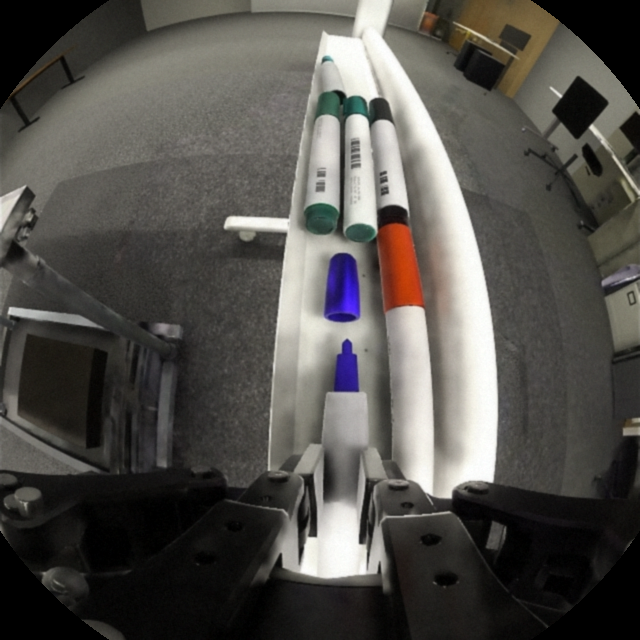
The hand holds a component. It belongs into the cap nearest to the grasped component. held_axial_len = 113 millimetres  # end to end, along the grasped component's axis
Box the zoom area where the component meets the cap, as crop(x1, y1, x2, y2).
crop(290, 280, 420, 410)
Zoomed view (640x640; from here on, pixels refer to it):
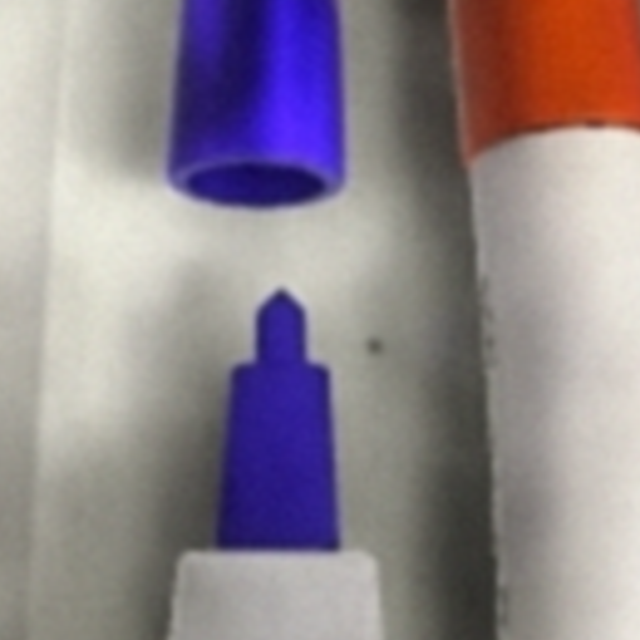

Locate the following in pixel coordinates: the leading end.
(281, 286)

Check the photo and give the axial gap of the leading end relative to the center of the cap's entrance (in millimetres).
9 mm

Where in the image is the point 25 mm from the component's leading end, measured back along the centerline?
(277, 592)

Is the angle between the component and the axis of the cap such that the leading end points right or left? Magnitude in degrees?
Left, 1°

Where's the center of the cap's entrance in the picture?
(255, 185)

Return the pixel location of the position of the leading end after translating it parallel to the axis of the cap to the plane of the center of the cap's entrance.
(283, 186)

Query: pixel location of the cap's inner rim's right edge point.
(326, 186)

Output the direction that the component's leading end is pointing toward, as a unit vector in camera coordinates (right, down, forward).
[0.03, -0.95, 0.32]

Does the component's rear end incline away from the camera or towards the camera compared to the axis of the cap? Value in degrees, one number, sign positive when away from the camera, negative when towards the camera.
-2

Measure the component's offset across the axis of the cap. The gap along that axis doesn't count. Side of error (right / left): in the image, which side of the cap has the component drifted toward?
Right

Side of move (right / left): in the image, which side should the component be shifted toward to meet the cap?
Left

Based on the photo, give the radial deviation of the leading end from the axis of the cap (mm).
2 mm
